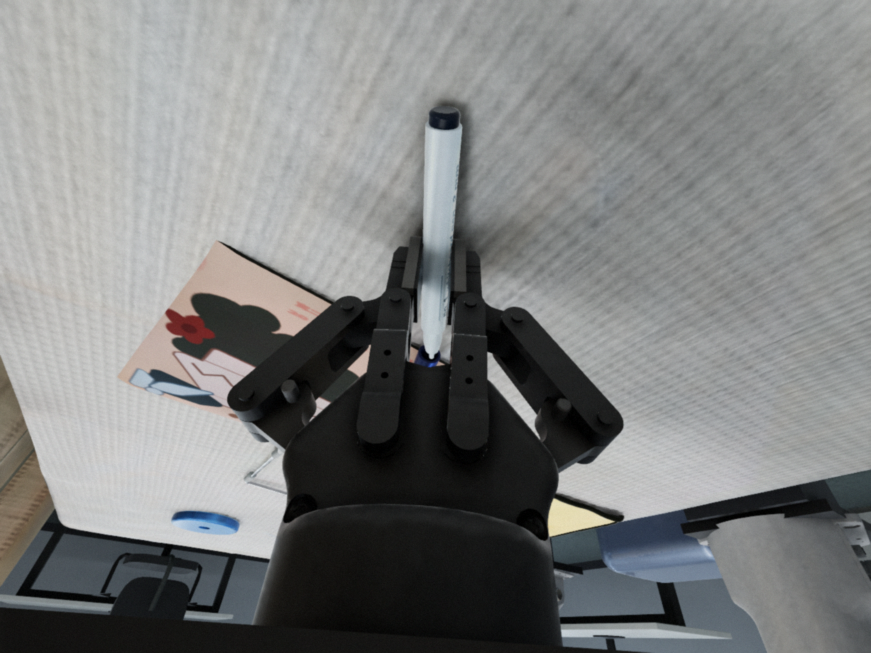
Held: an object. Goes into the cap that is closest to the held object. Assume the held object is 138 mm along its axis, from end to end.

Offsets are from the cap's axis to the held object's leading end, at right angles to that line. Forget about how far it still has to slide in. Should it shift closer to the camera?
No
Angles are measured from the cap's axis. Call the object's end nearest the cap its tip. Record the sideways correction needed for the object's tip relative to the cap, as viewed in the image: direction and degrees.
Left, 14°
